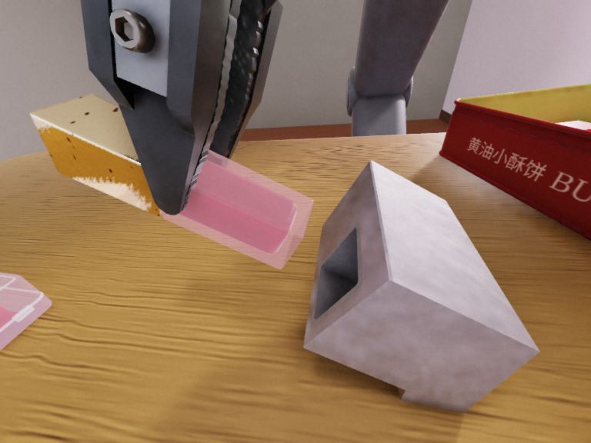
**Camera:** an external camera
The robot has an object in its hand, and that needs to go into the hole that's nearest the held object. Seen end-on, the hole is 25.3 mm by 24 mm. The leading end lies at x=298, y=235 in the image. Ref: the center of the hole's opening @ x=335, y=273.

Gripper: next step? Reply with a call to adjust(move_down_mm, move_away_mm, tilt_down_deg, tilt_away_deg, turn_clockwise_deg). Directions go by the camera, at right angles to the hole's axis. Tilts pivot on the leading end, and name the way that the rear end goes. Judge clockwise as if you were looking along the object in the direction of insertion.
adjust(6.2, -6.9, -1, -1, -6)
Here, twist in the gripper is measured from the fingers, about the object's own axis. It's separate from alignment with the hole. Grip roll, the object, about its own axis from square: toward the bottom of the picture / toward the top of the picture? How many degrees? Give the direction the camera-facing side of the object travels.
down, 13°
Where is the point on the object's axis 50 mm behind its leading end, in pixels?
x=164, y=174
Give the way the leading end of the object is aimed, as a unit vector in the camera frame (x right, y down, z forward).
[0.90, 0.42, 0.10]
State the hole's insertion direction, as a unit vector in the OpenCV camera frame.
[0.89, 0.43, 0.12]
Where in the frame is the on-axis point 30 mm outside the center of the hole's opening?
x=253, y=234
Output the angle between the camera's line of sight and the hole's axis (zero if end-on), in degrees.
69°
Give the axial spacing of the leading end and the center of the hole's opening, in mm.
15.7 mm
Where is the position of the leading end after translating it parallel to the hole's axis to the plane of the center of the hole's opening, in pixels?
x=336, y=253
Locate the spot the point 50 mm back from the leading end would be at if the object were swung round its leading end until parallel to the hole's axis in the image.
x=164, y=171
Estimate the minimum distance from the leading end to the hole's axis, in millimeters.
9.3 mm
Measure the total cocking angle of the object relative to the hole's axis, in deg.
1°
